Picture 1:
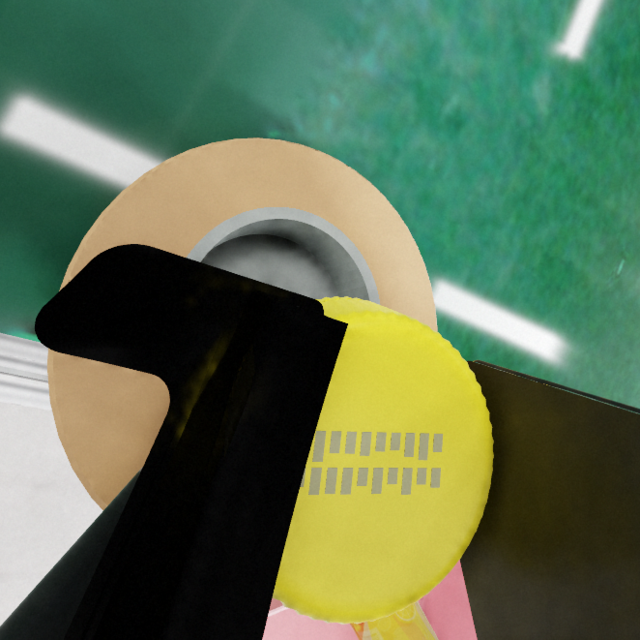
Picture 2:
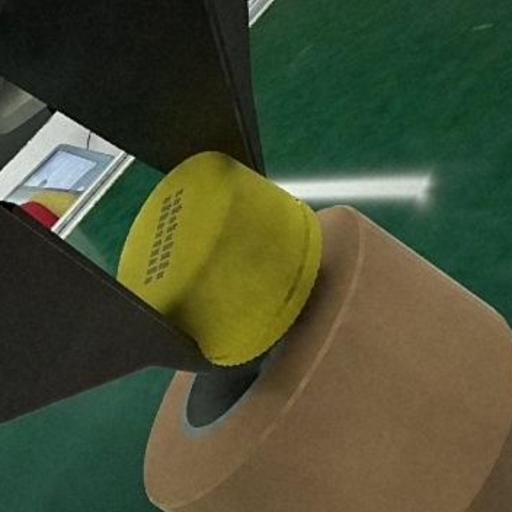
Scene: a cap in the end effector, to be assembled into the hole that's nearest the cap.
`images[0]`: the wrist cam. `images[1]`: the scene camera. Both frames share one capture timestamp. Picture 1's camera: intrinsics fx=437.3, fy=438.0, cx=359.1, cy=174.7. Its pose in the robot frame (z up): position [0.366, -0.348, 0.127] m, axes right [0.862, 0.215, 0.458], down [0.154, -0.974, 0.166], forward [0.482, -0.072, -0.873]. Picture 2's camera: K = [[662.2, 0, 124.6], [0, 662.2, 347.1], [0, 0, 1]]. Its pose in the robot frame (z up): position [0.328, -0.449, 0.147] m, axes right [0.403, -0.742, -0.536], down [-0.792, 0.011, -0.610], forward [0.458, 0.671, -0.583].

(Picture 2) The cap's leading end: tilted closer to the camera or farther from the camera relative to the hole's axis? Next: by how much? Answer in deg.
farther, 18 deg
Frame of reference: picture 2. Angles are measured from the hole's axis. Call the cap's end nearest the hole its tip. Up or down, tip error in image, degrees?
Up 6°
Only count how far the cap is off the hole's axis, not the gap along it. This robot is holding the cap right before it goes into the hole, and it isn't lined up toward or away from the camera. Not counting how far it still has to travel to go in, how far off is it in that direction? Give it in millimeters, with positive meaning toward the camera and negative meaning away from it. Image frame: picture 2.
+8.0 mm
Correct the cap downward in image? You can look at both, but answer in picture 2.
Yes
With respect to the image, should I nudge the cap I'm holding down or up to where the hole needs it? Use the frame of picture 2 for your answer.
down
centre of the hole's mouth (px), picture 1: [286, 315]
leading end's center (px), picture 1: [335, 405]
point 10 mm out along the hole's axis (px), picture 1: [311, 309]
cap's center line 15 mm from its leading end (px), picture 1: [362, 445]
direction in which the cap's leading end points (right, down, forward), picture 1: [-0.26, 0.18, 0.95]
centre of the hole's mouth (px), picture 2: [237, 350]
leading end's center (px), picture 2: [252, 281]
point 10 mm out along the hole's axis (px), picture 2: [195, 323]
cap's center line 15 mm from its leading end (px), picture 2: [186, 246]
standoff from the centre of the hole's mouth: 7.5 mm
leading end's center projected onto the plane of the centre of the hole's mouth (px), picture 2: [286, 304]
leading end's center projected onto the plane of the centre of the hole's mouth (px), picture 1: [314, 402]
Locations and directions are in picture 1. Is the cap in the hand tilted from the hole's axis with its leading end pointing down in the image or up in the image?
up
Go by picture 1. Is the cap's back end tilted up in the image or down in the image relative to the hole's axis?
down
